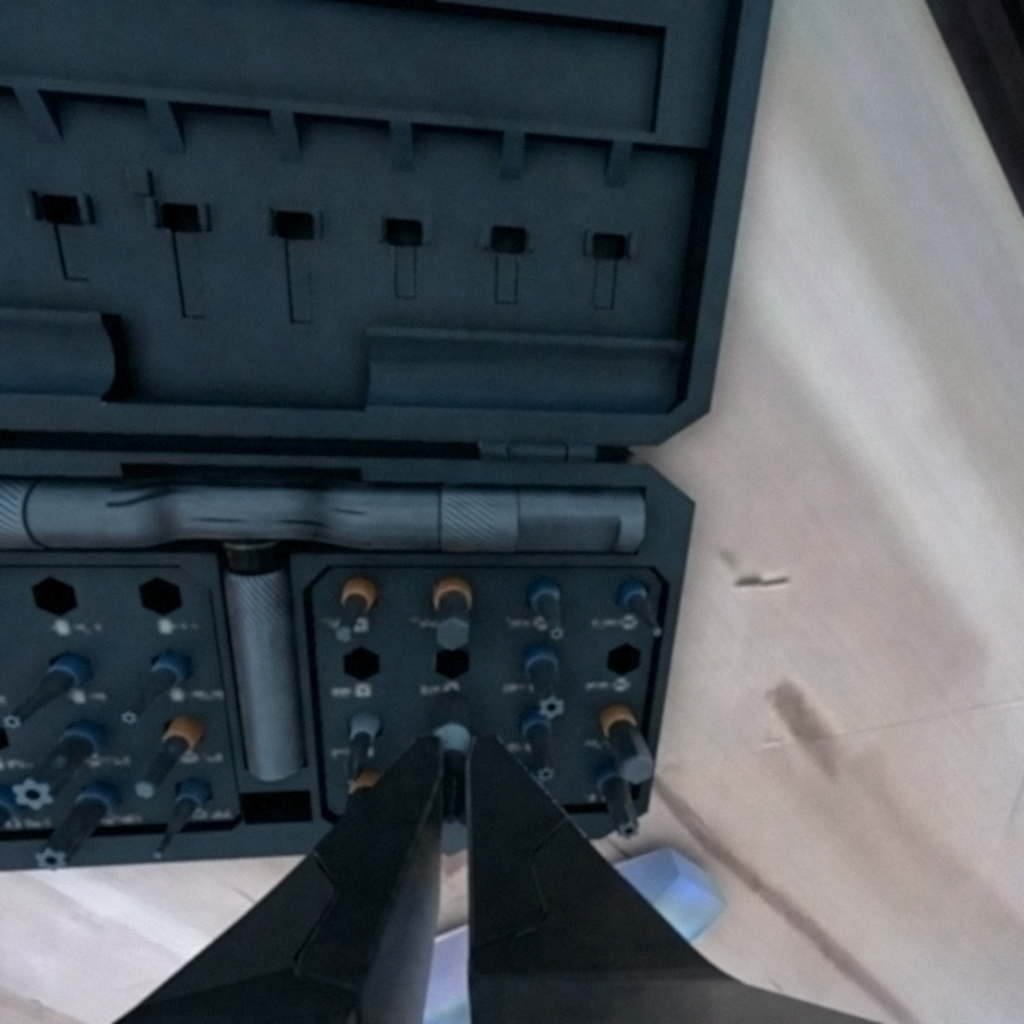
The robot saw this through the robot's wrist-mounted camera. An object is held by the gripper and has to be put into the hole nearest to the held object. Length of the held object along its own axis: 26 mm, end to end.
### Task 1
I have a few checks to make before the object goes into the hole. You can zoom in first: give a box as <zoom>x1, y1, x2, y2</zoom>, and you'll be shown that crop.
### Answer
<zoom>310, 570, 600, 860</zoom>
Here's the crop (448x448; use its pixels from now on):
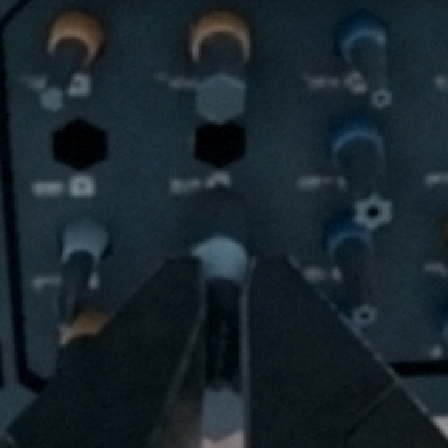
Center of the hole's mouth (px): (219, 142)
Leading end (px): (219, 204)
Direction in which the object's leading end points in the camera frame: [-0.10, -0.32, 0.94]
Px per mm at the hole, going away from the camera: 6.6
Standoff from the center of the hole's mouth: 8.6 mm
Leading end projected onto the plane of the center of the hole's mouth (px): (220, 162)
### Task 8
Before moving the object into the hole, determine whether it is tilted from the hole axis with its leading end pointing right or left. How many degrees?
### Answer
0 degrees
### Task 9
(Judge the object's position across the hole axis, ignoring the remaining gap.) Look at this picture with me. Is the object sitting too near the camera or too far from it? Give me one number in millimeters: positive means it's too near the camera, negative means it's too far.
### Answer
-3.0 mm
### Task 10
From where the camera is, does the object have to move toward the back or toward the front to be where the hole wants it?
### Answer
front
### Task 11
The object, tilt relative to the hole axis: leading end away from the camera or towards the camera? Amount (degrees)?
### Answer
Towards, 1 degree
